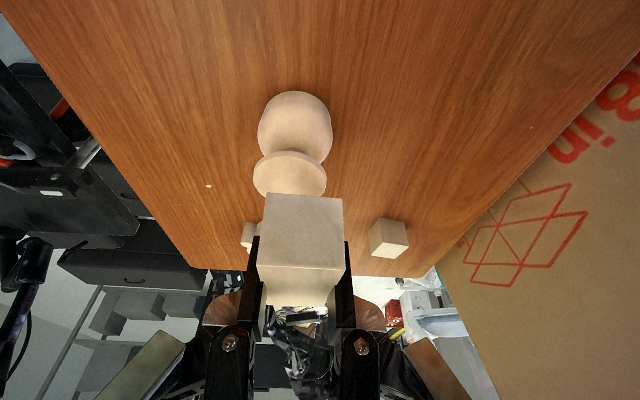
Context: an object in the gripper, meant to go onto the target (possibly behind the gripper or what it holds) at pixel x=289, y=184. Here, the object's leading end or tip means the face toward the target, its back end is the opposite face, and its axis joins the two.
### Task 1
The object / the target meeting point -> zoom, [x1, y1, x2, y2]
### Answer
[220, 140, 430, 350]
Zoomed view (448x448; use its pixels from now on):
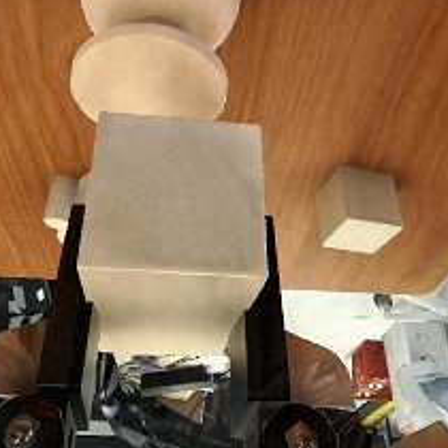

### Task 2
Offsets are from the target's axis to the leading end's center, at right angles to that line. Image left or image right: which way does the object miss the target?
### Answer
Image right

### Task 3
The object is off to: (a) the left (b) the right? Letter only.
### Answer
b

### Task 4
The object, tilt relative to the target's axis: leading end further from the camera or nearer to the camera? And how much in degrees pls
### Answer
Nearer, 5°

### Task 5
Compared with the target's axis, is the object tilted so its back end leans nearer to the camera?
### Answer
No

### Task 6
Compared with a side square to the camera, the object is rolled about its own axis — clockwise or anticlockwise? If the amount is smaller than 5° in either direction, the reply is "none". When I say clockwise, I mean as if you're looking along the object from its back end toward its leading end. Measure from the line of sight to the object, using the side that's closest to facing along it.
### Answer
none
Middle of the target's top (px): [148, 94]
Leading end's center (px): [172, 192]
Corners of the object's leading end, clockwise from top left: [99, 110], [261, 123], [220, 245], [111, 238]
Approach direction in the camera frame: [0.02, -0.78, 0.62]
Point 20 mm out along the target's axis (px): [141, 156]
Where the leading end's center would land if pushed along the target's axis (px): [180, 92]
